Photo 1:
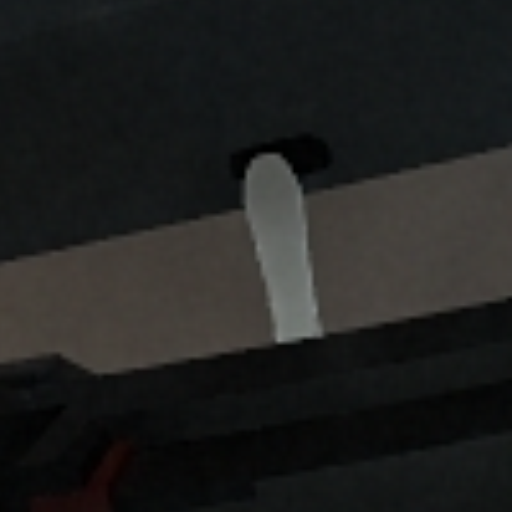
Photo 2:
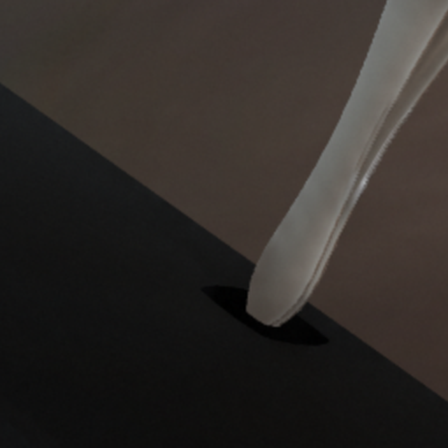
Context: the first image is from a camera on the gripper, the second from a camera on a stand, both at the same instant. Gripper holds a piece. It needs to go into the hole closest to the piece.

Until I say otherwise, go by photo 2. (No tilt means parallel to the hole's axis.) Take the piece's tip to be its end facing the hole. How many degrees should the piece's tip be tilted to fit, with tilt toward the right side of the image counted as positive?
2.9°

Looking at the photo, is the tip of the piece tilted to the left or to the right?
To the left.

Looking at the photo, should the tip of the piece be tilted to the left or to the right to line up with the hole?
To the right.

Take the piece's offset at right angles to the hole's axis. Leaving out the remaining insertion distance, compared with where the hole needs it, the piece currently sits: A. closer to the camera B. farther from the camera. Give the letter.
A

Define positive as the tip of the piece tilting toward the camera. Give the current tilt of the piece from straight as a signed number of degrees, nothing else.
4.5

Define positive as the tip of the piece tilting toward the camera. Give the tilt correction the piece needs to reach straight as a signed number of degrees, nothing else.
-4.5

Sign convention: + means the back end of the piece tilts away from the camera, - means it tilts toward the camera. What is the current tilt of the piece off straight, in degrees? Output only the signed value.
+4.5
